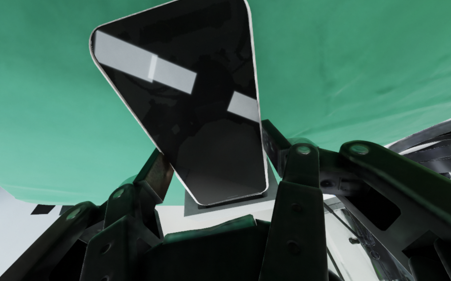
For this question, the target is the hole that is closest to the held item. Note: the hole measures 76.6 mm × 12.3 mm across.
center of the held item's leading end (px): [233, 195]
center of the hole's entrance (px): [232, 197]
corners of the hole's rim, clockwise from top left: [197, 198], [264, 185], [268, 196], [197, 210]
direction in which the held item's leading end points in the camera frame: [0.24, 0.78, 0.58]
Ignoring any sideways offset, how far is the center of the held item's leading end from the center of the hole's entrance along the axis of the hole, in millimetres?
Hard to tell from nearly end-on: about 0 to 14 mm. A look from the side would settle it.
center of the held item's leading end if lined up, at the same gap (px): [231, 196]
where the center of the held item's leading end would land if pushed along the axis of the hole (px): [233, 196]
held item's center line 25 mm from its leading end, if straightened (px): [230, 189]
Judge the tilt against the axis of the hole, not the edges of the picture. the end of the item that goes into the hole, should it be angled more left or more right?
left
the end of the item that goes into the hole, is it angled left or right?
right
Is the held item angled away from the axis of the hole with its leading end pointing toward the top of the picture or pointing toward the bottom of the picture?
down
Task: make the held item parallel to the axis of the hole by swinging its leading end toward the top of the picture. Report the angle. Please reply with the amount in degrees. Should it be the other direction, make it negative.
16
